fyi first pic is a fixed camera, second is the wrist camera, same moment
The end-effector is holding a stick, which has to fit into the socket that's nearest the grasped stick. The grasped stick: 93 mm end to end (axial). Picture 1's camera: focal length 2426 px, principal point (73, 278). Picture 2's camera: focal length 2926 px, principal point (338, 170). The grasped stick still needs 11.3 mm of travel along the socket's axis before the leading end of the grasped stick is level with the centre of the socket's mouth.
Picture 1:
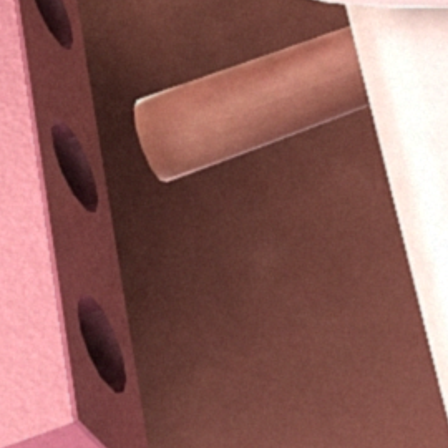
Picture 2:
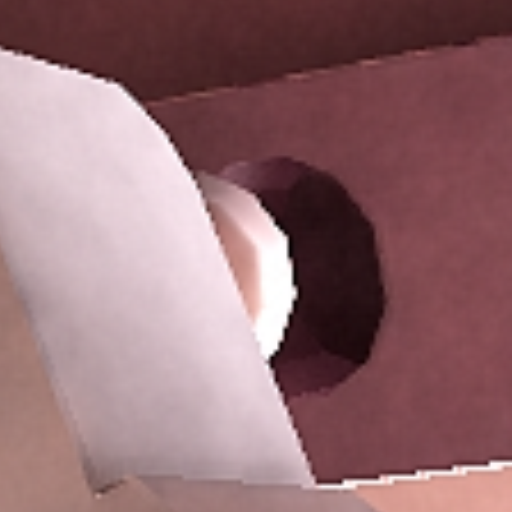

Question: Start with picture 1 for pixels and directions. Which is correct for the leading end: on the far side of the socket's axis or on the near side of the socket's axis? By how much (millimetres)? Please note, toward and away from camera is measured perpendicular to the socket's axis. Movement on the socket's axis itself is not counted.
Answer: 0.5 mm to the far side

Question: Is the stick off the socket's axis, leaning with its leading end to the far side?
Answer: yes

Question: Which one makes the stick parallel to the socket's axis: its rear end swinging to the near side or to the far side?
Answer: far side

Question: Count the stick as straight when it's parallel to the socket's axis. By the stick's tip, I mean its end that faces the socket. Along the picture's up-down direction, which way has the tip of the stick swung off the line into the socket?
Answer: Upward

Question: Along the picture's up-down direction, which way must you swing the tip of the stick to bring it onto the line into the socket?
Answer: Downward

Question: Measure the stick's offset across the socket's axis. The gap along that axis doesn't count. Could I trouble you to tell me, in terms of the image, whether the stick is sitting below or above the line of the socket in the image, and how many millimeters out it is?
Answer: Below, 0.7 mm
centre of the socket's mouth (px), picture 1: (74, 165)
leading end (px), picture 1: (152, 141)
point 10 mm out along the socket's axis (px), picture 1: (140, 139)
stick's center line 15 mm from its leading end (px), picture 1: (254, 106)
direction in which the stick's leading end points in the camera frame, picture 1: [-0.90, 0.29, 0.32]
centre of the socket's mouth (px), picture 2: (278, 279)
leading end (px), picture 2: (195, 282)
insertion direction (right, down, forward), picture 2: [0.39, -0.06, 0.92]
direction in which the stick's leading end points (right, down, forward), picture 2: [0.34, -0.04, 0.94]
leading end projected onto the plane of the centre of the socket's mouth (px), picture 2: (279, 264)
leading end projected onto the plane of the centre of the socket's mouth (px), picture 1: (77, 170)
